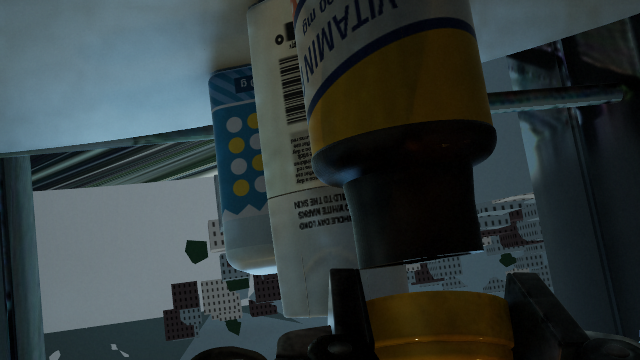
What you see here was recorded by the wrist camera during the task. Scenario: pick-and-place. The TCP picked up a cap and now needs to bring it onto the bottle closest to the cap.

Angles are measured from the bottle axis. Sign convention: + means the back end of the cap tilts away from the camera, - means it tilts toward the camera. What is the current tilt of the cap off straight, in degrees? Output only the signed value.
-15.1

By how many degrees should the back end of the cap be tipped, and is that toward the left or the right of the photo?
3.9°, toward the right.

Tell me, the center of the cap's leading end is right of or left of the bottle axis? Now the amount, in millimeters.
Left, 0.6 mm

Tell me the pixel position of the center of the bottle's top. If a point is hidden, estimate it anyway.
(421, 260)

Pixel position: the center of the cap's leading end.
(426, 311)

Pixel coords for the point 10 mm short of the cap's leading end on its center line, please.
(430, 352)

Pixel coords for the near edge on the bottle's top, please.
(420, 258)

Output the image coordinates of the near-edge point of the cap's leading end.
(425, 291)

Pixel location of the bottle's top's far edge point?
(421, 262)

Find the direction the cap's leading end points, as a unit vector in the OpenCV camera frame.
[-0.02, -0.91, 0.41]

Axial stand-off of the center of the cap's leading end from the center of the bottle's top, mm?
12.6 mm

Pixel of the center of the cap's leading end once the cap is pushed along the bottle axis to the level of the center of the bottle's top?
(418, 261)
